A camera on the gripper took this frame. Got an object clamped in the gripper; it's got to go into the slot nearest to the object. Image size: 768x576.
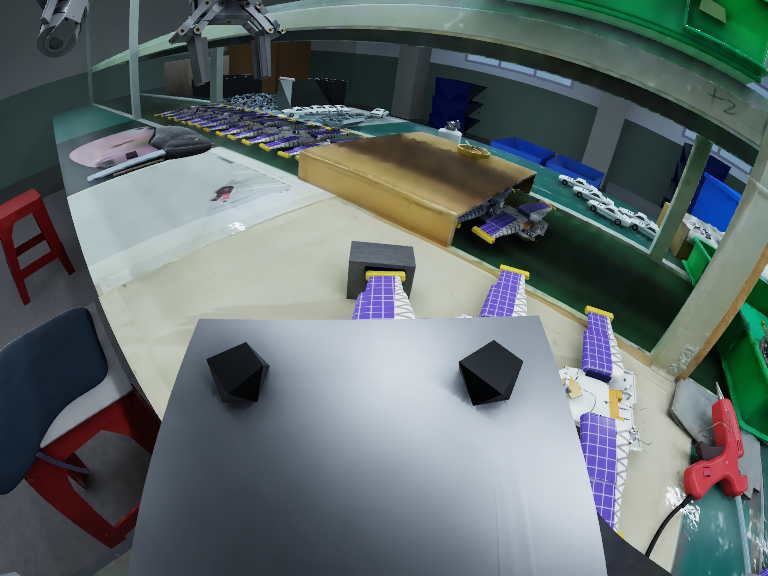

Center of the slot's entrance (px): [384, 272]
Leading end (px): [385, 274]
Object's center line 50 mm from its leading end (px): [385, 294]
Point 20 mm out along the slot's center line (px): [385, 283]
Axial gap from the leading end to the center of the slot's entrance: 3 mm
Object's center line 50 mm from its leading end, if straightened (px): [386, 305]
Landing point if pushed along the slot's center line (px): [385, 272]
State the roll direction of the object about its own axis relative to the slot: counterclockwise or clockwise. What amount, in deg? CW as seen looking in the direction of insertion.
Counterclockwise, 5°
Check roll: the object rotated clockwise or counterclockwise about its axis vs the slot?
Counterclockwise
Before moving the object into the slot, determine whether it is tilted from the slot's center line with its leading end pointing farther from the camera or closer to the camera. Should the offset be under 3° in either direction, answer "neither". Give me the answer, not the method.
Farther
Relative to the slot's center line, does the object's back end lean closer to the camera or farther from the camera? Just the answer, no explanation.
Closer
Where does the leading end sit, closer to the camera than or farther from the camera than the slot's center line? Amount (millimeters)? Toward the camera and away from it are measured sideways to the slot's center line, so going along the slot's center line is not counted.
Farther, 1 mm
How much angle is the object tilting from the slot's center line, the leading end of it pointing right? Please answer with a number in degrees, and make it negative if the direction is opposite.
0
